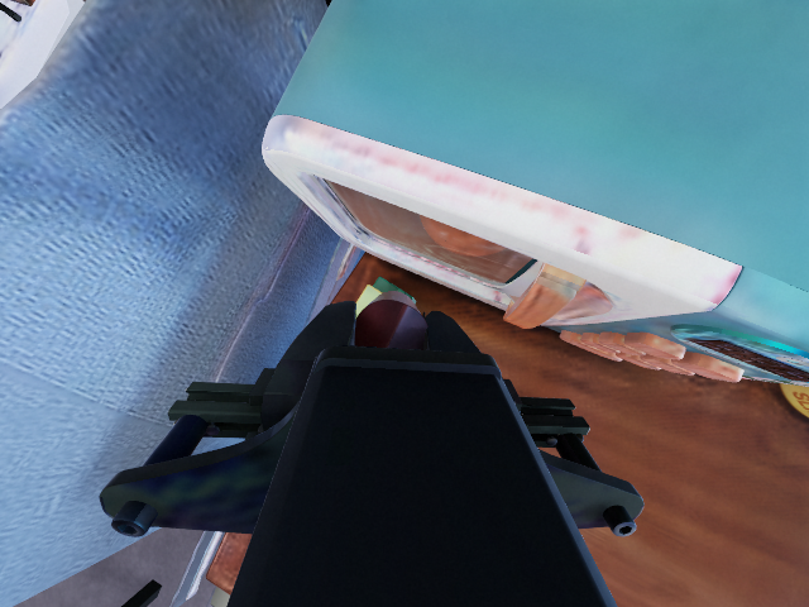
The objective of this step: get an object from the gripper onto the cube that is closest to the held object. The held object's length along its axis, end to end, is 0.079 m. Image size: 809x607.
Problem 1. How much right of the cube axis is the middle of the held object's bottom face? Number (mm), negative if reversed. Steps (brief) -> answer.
Leading end at [393, 314], cube at [375, 316]
Gap along the axis ≈ 9.2 mm
Pushed straight on, it lands at [395, 315]
Its miss has a component of 20.3 px right
Scale that way ≈ 1.63 px/mm
Offset = 20.3 / 1.63 = 12.5 mm
Answer: 12.5
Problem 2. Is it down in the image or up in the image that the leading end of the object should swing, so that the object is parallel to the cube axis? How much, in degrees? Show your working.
Leading end at [393, 314]
50 mm back along its center line: [391, 329]
If it were straight, that would be at [373, 307]
The difference has a component of 21.9 px down in the image
At about 2.48 px/mm, that's 21.9 / 2.48 = 8.8 mm
Its back end leans asin(8.8 / 50) = 10° that way, so its leading end points up in the image
Answer: 10° down
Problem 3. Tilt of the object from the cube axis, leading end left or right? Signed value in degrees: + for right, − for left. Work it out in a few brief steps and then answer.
Leading end at [393, 314]
50 mm back along its center line: [391, 329]
If it were straight, that would be at [373, 307]
The difference has a component of 17.2 px right
At about 2.44 px/mm, that's 17.2 / 2.44 = 7.0 mm
Its back end leans asin(7.0 / 50) = 8° that way, so its leading end points left
Answer: -8
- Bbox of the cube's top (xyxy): [342, 283, 408, 350]
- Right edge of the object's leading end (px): [416, 314]
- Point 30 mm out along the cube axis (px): [362, 313]
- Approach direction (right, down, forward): [0.12, 0.09, 0.99]
